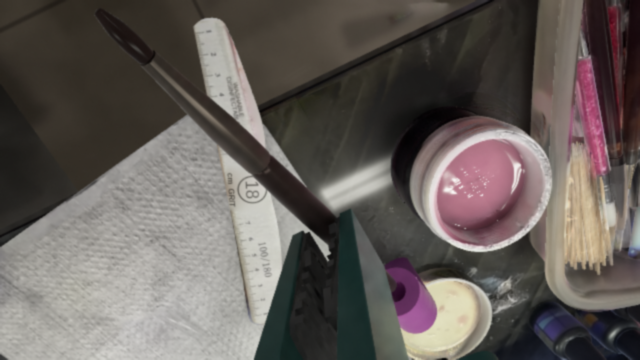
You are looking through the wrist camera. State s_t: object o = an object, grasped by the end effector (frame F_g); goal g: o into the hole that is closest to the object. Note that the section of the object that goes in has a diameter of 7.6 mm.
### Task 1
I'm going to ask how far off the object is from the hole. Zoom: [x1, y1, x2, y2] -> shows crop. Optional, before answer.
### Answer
[340, 250, 440, 350]
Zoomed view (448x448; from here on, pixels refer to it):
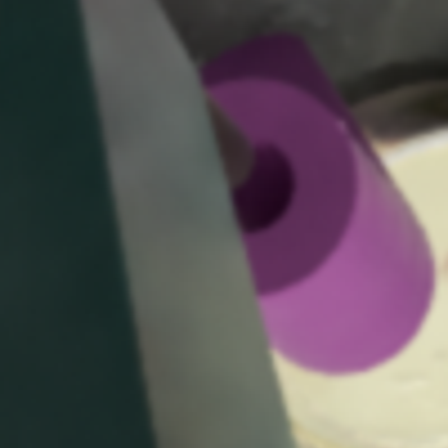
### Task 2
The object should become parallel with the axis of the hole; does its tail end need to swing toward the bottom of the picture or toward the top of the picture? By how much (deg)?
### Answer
Unclear from this view: somewhere between 13.0° up and 22.0° down. I'd look again from closer, or from another side.
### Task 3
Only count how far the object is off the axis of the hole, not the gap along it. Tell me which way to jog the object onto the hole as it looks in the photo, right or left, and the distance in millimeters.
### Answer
Left, 1 millimeter
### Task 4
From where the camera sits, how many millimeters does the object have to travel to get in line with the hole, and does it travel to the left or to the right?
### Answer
1 mm, to the left
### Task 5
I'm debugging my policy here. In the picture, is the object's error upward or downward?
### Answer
Downward
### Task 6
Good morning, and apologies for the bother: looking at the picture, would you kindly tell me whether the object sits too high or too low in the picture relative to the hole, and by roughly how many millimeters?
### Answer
Too low, by 1 mm
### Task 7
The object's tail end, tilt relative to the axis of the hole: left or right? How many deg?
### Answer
Hard to tell from this view: probably between 5.0° left and 30.0° right. A closer look or another angle would help.
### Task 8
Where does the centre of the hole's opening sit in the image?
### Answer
(247,184)
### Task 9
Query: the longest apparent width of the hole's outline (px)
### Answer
97
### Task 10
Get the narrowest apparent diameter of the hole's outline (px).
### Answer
93
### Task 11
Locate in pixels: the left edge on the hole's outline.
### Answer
(200,191)
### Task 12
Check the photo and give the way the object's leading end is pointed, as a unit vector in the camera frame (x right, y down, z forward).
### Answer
[0.43, 0.48, 0.77]
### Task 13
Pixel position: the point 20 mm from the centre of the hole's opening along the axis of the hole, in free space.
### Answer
(186,124)
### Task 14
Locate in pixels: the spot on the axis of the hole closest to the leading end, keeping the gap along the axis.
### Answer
(214,152)
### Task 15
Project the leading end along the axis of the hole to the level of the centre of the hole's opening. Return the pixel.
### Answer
(260,196)
